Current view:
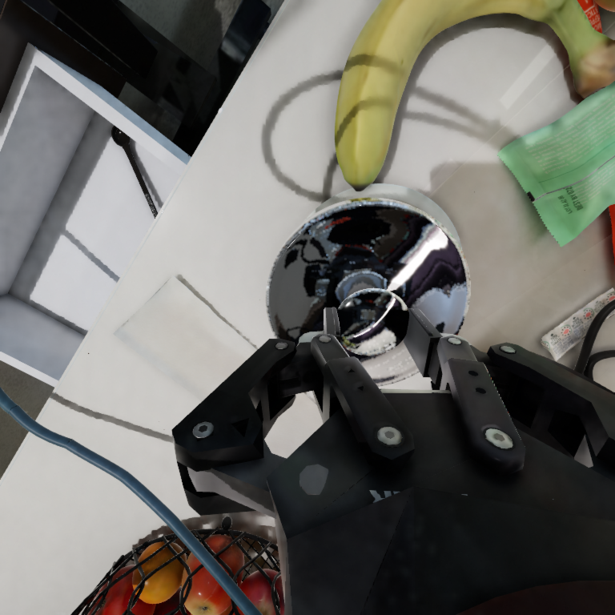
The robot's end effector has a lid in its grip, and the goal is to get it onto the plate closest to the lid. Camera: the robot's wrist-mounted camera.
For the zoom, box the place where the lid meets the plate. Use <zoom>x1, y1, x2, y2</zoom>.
<zoom>110, 130, 480, 500</zoom>
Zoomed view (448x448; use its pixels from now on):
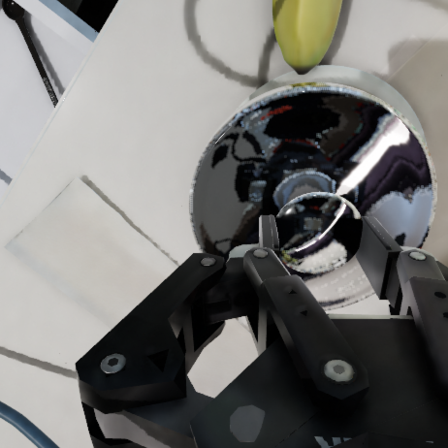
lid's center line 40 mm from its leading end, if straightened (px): (326, 232)
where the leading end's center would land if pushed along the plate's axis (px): (292, 185)

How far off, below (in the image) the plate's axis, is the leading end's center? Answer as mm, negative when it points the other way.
0.6

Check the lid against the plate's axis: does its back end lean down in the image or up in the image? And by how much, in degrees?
down, 4 degrees
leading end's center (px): (306, 204)
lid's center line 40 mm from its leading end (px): (317, 237)
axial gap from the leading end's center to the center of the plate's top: 41.8 mm
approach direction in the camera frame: [-0.05, -0.34, 0.94]
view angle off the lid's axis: 23 degrees
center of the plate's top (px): (320, 184)

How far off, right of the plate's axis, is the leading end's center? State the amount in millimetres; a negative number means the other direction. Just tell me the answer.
-19.2

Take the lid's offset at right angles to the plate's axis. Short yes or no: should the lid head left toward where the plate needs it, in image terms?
No
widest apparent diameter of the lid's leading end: 236 px
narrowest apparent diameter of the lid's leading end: 213 px
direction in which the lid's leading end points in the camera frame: [0.04, -0.40, 0.91]
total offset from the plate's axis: 19.2 mm
